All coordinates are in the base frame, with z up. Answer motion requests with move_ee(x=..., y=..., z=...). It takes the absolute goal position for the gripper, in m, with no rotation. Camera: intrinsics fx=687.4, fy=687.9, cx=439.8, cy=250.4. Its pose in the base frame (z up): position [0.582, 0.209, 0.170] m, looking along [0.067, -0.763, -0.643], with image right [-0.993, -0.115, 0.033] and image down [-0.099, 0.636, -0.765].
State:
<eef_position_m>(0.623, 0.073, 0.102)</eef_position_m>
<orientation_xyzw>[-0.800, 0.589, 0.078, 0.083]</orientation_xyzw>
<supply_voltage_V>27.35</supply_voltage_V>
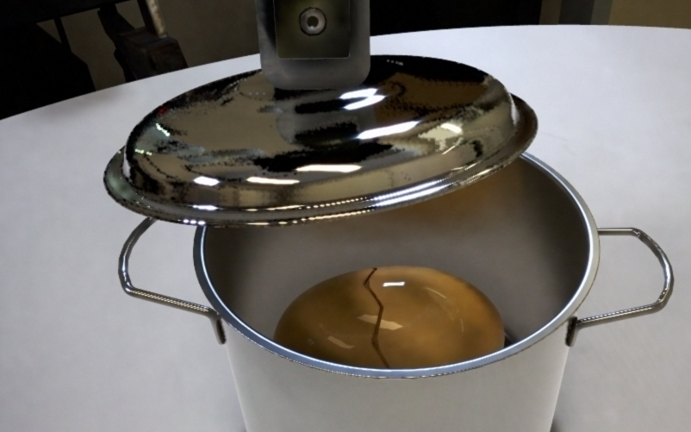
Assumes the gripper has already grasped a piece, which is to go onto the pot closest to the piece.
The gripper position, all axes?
(0.623, 0.073, 0.102)
